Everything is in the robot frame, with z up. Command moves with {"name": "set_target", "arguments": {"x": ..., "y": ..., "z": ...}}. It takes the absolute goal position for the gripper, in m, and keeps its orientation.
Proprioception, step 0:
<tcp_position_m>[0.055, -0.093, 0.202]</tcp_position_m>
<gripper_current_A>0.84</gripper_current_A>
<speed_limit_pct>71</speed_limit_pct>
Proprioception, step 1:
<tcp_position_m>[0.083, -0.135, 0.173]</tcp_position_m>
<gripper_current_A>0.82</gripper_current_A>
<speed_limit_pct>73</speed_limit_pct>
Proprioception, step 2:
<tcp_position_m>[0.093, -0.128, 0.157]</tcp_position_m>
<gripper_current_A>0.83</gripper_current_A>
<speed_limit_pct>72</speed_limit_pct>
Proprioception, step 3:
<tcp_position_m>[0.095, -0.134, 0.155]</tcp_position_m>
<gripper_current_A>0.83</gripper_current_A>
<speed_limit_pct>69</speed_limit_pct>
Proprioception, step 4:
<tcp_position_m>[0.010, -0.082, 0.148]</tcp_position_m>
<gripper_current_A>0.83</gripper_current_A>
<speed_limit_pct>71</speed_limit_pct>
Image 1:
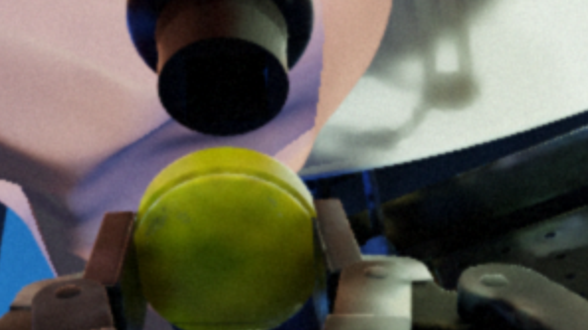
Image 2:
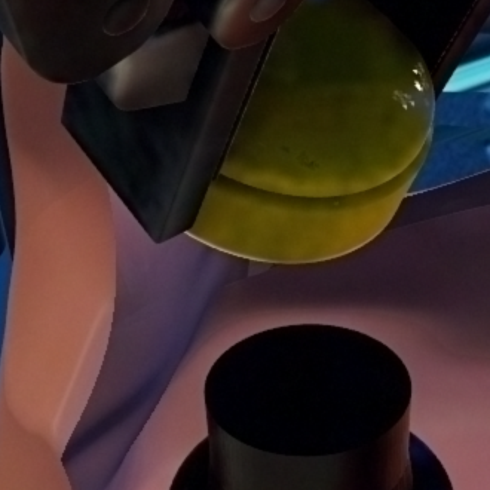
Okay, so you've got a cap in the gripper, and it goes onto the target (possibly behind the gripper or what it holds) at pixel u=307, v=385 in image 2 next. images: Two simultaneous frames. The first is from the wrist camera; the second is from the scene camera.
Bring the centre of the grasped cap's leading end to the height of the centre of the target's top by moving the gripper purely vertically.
{"name": "set_target", "arguments": {"x": 0.010, "y": -0.082, "z": 0.111}}
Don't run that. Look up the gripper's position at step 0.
[0.055, -0.093, 0.202]
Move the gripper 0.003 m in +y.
{"name": "set_target", "arguments": {"x": 0.010, "y": -0.079, "z": 0.148}}
